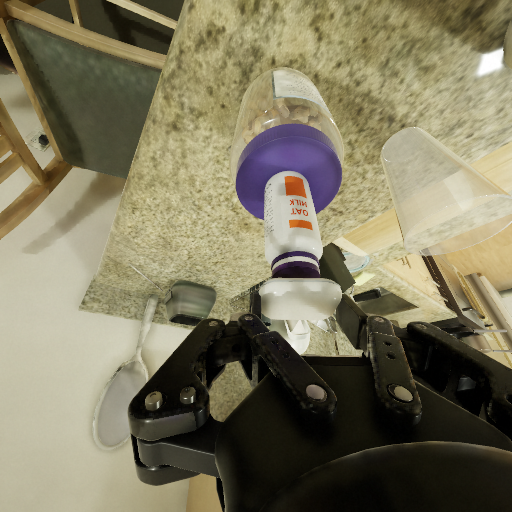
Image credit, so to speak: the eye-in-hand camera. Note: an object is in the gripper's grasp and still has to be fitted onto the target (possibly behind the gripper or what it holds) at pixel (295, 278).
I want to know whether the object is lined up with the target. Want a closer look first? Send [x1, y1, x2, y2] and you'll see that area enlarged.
[260, 230, 360, 330]
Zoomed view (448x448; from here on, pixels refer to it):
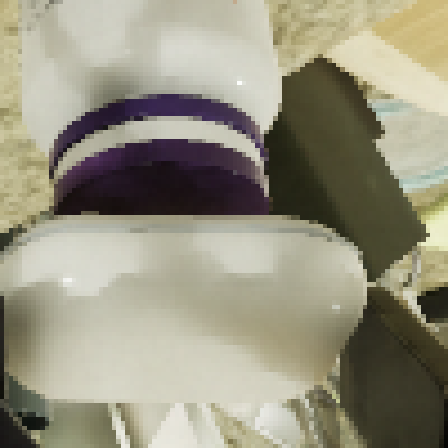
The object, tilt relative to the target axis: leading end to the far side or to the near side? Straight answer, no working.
Far side
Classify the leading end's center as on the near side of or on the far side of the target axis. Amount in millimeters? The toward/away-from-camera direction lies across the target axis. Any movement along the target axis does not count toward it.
0.0 mm
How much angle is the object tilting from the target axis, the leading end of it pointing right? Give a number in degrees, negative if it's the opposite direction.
0
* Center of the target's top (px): (159, 217)
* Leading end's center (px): (166, 267)
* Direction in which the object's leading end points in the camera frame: [0.03, -0.76, 0.65]
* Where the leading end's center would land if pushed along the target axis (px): (160, 217)
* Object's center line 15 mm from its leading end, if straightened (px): (175, 350)
